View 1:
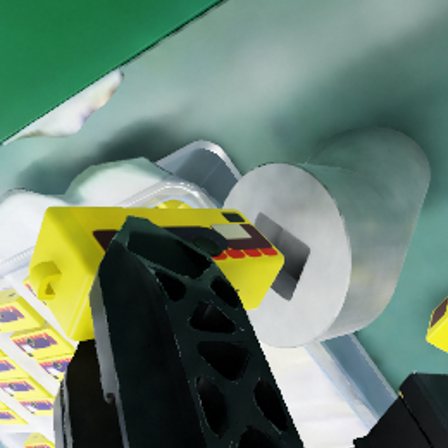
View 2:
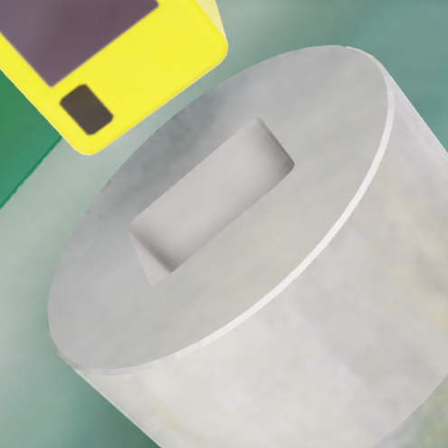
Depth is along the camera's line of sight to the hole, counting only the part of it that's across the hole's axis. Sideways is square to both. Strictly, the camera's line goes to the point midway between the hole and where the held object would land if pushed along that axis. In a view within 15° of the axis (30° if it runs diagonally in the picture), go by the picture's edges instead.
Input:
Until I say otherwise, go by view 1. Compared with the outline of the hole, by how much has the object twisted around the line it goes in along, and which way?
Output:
Clockwise, 8.9°.

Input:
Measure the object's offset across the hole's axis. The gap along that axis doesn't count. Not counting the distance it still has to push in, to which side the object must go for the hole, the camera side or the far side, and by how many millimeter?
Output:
To the far side, 7 mm.

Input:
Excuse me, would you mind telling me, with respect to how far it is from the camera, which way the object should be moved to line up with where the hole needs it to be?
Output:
Farther from the camera
